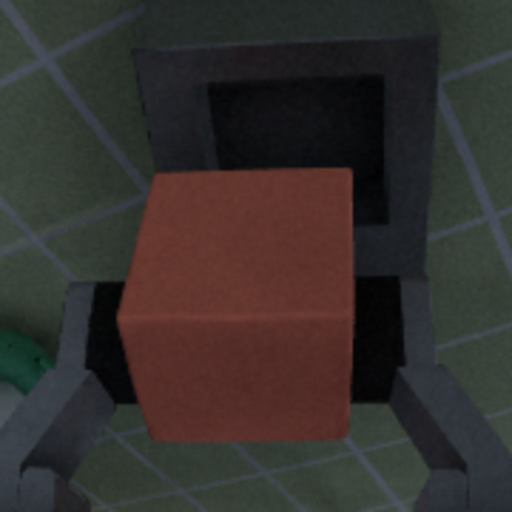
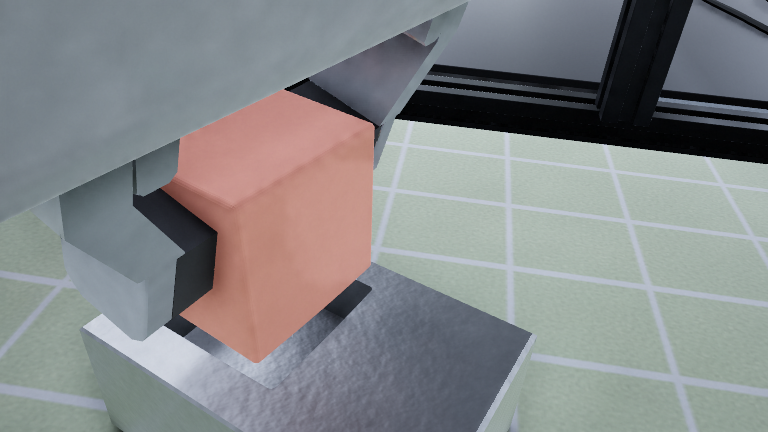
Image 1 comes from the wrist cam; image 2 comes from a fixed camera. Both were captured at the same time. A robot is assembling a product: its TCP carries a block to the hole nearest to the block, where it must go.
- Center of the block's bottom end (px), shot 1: (256, 240)
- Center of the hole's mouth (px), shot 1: (297, 158)
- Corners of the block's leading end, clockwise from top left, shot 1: (152, 168), (351, 166), (346, 302), (177, 302)
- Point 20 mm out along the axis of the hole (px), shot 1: (298, 227)
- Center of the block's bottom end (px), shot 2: (252, 272)
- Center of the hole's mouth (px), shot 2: (263, 300)
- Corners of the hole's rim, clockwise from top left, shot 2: (143, 313), (255, 232), (374, 288), (273, 392)
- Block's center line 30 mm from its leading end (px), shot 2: (241, 143)
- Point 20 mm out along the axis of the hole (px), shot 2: (257, 232)
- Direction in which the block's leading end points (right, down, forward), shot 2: [-0.07, 0.80, 0.60]
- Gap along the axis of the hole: 17.1 mm
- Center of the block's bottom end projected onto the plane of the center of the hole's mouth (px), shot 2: (258, 331)
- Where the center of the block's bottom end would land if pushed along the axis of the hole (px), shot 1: (260, 182)

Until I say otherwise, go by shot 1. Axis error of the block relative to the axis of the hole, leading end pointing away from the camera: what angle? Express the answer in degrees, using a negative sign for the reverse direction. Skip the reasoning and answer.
-1

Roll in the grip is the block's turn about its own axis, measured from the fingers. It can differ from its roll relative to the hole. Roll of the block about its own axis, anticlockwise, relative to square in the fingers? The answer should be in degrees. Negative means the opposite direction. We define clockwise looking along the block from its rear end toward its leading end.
-1

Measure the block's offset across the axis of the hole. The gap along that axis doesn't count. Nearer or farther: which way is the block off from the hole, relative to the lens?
Farther

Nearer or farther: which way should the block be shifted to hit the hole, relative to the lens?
Nearer

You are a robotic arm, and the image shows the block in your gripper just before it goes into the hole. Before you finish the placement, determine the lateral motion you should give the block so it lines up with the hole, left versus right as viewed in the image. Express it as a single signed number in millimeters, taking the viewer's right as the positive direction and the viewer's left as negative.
+7.4 mm

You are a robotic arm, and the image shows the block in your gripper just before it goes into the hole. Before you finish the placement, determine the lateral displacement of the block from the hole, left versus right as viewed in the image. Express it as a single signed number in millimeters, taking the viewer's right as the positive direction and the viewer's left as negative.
-7.4 mm

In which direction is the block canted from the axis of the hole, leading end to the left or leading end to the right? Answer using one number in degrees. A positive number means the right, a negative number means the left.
1

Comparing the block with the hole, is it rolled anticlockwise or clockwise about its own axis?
Clockwise

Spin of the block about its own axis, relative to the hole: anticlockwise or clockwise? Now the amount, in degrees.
Clockwise, 2°
